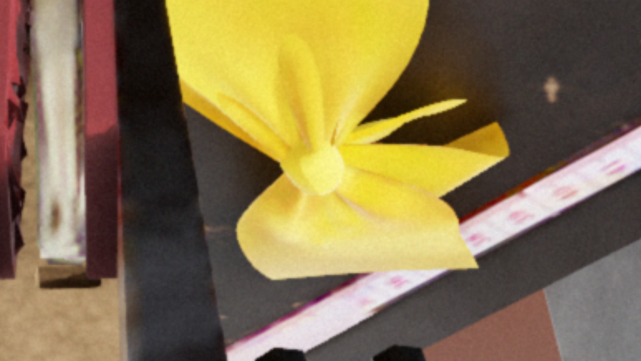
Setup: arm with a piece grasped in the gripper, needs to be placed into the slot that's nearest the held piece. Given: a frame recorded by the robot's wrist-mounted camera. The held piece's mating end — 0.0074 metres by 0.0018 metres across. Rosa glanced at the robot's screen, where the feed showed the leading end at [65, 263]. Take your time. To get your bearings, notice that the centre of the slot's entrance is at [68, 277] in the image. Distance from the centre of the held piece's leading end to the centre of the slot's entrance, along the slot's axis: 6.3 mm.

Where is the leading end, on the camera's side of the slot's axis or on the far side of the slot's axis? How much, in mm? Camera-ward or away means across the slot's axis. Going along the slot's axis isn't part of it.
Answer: 1.5 mm to the camera's side

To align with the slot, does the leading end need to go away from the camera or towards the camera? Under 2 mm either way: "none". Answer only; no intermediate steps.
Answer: none

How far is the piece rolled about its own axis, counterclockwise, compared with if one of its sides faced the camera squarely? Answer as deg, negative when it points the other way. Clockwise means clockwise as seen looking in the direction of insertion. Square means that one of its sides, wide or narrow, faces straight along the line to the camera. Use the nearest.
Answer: -9

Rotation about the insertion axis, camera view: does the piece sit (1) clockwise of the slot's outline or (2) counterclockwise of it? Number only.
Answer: 1

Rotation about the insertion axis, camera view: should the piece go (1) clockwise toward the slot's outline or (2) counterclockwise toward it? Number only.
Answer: 2

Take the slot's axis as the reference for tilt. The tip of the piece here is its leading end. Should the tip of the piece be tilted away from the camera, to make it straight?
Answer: Yes
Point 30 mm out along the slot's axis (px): [61, 150]
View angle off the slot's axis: 30°
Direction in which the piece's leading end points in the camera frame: [0.01, 0.89, 0.45]
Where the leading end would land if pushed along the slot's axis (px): [66, 287]
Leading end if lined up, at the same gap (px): [67, 253]
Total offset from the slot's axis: 1.6 mm
